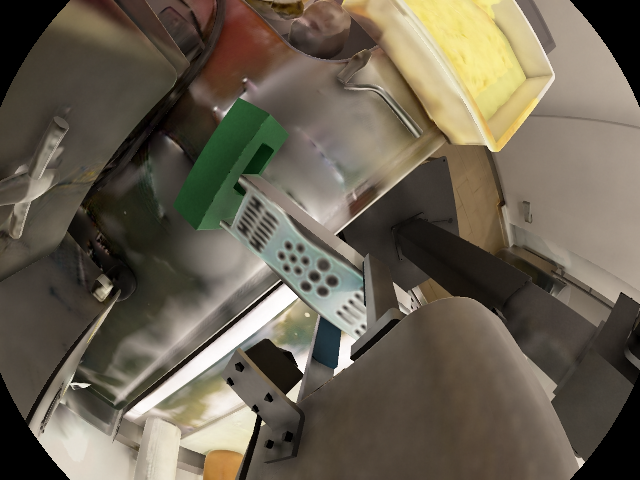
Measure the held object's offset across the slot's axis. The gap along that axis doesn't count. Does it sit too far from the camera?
No.
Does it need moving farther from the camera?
Yes.
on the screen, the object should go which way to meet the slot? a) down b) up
b
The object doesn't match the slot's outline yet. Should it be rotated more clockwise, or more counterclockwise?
It should be rotated more clockwise.
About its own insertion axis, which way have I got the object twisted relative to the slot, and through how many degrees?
Counterclockwise, through 15 degrees.
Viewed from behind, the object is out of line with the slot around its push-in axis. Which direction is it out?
Counterclockwise
